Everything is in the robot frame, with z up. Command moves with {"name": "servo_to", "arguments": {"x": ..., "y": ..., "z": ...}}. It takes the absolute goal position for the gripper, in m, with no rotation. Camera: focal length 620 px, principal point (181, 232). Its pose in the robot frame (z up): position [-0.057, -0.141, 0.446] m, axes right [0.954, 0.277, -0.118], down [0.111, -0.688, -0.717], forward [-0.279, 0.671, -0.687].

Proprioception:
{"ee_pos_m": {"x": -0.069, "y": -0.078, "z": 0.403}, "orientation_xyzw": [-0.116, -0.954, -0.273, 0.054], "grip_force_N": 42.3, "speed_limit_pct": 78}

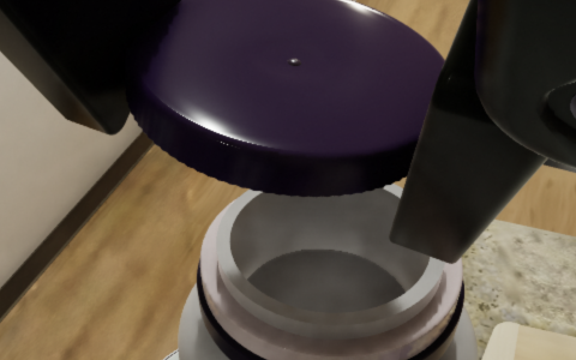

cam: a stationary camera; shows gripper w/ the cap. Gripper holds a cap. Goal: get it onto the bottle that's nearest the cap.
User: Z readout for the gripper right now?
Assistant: 0.403 m
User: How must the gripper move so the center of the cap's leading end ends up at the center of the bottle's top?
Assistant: {"name": "servo_to", "arguments": {"x": -0.063, "y": -0.078, "z": 0.380}}
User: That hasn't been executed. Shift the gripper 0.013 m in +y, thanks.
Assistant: {"name": "servo_to", "arguments": {"x": -0.069, "y": -0.065, "z": 0.403}}
